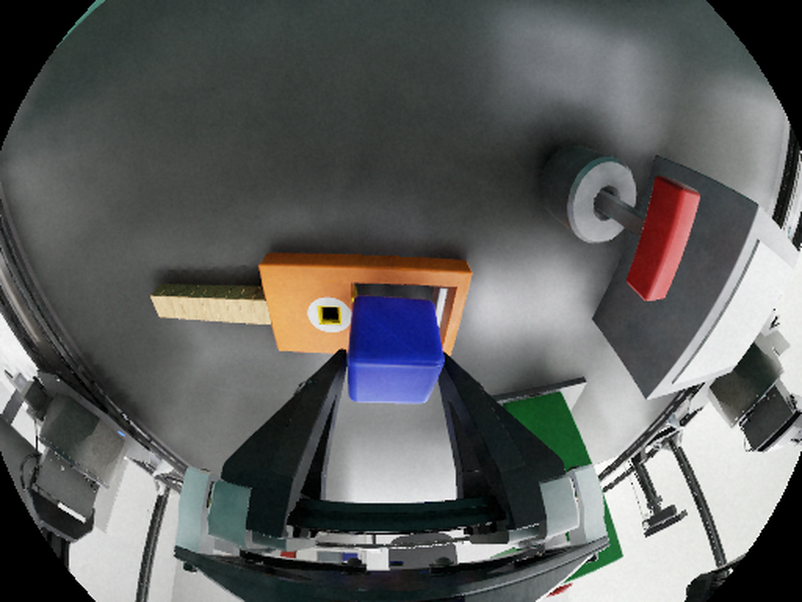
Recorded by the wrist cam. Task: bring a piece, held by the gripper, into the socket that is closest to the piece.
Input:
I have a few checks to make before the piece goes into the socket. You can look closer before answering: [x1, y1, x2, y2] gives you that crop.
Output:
[290, 190, 550, 450]
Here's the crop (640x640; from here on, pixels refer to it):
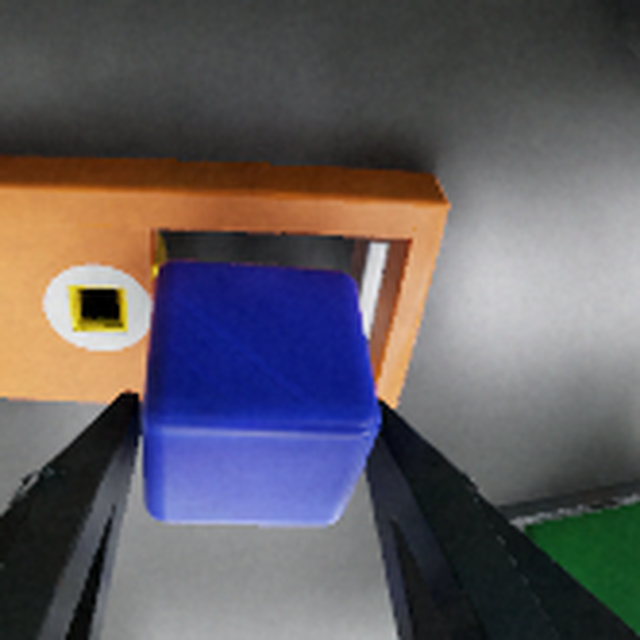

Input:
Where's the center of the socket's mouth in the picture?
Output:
x=274, y=315

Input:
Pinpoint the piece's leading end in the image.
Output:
x=248, y=322

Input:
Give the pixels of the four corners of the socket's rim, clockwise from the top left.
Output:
x=150, y=228, x=411, y=238, x=376, y=387, x=154, y=382

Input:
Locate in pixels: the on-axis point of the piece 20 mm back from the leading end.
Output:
x=251, y=395

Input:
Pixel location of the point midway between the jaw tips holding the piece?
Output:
x=248, y=403

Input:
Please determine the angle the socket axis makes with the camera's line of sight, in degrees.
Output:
40°

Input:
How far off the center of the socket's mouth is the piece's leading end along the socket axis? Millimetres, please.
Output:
5.0 mm

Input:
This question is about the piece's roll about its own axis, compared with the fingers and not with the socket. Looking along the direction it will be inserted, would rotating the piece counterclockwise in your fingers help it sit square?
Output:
Yes

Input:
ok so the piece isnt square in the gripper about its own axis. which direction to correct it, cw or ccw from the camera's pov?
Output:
ccw

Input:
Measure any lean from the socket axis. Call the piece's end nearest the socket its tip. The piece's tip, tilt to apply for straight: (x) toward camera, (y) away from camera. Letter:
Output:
y

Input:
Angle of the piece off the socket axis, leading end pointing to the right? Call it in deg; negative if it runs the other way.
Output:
0

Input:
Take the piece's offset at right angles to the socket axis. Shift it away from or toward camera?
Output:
Away

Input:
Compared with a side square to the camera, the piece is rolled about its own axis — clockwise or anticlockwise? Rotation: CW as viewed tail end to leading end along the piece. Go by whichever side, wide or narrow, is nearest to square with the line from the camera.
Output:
Clockwise
